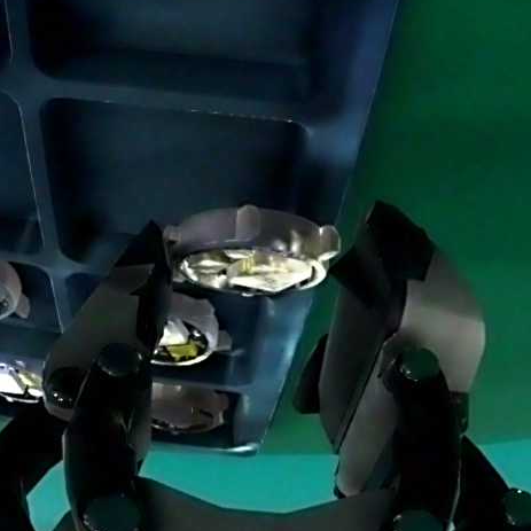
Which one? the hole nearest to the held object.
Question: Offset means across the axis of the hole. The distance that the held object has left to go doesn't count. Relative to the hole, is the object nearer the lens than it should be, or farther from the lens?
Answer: Nearer
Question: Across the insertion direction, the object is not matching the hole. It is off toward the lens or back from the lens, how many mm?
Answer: Toward the lens, 3.2 mm.
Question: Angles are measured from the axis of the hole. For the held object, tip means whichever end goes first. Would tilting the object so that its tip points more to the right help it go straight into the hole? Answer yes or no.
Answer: yes
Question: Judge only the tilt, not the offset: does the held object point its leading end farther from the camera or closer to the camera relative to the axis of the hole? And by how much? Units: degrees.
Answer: closer, 18°
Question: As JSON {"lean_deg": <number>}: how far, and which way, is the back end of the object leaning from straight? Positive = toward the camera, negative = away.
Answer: {"lean_deg": -18}
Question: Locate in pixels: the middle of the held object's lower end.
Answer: [251, 234]
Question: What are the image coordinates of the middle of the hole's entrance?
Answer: [171, 203]
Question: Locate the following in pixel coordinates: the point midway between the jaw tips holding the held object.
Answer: [249, 256]
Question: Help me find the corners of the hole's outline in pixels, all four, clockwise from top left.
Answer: [38, 95], [315, 124], [277, 286], [62, 260]
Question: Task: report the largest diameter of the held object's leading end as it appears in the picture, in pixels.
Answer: 150 px
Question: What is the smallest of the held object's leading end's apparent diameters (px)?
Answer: 56 px
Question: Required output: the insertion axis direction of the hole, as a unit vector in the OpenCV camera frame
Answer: [0.10, -0.63, 0.77]
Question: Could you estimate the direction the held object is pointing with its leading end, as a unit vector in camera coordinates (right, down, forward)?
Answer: [0.09, -0.85, 0.53]
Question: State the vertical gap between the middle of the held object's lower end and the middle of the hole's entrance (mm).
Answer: 9.8 mm
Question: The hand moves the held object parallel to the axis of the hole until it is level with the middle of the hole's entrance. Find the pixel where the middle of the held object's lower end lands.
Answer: [253, 204]
